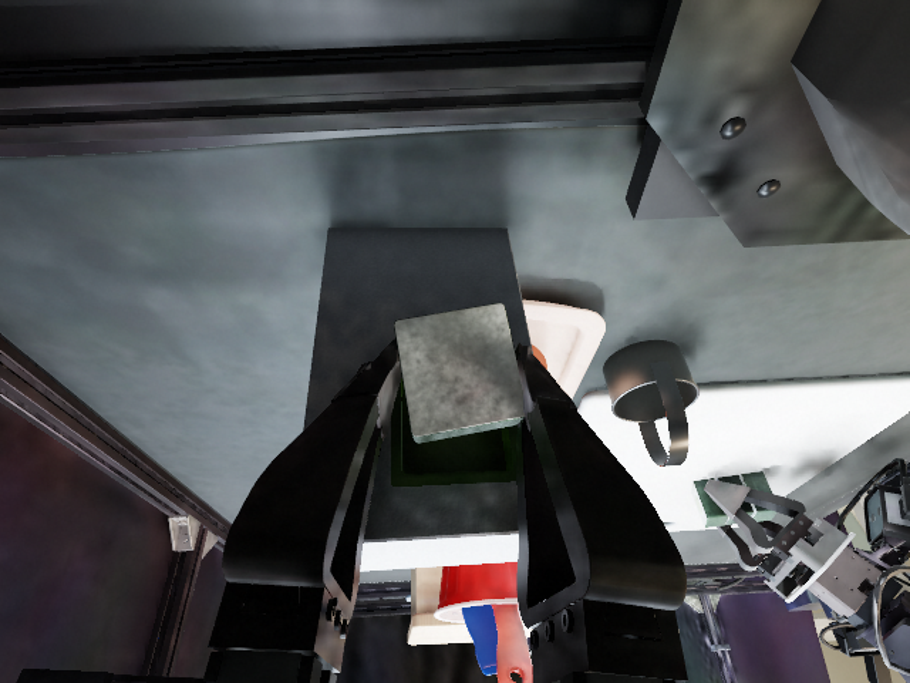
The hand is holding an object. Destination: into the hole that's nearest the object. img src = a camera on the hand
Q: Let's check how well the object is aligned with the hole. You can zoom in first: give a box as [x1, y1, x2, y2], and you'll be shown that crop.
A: [300, 300, 520, 520]
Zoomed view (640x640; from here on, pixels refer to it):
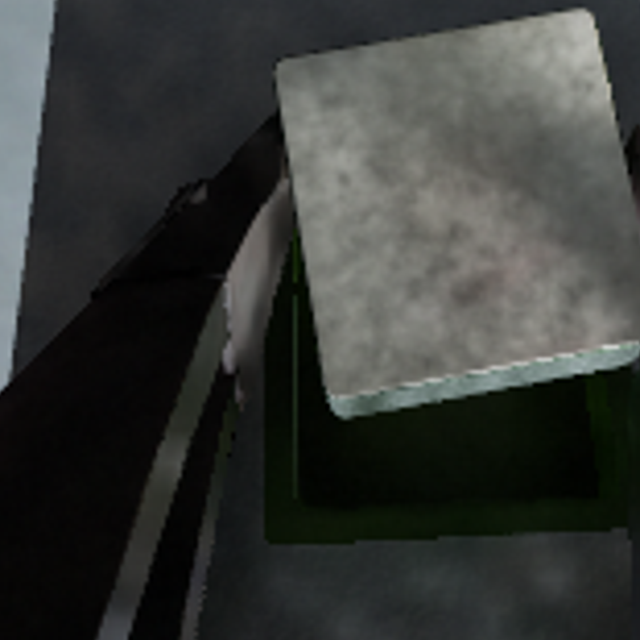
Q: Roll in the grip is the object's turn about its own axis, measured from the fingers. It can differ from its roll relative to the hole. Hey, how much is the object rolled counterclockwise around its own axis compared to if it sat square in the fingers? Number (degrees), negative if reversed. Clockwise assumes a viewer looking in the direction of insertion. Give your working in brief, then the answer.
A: Across its leading end, its midline runs from [307, 262] to [602, 209]
Square in the fingers, that would run from [306, 227] to [606, 244]
So it's rolled about 14° counterclockwise
Answer: 14
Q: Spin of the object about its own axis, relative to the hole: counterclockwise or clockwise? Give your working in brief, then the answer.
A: Across its leading end, its midline runs from [307, 262] to [602, 209]
Matched to the hole, that would run from [306, 243] to [605, 228]
So it's rolled about 7° counterclockwise
Answer: Counterclockwise
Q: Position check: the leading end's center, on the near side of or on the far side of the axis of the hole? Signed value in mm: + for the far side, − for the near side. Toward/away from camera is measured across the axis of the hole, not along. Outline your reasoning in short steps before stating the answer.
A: Leading end at [456, 236], hole at [448, 351]
Gap along the axis ≈ 9.1 mm
Pushed straight in, it lands at [451, 275]
Its miss has a component of 75.8 px to the far side
Scale that way ≈ 7.12 px/mm
Offset = 75.8 / 7.12 = 10.6 mm
Answer: 10.6
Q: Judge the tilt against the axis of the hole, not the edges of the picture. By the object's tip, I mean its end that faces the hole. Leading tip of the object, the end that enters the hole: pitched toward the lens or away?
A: Away
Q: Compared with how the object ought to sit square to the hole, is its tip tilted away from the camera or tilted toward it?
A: Away from the camera
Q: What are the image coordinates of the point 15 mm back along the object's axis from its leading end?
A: [461, 208]
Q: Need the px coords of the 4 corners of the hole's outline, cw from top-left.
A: [292, 221], [579, 213], [622, 497], [295, 511]
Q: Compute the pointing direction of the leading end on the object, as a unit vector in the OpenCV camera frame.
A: [-0.03, 0.28, 0.96]
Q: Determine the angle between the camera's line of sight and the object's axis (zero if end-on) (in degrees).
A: 12
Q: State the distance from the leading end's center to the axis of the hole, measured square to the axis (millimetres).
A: 10.7
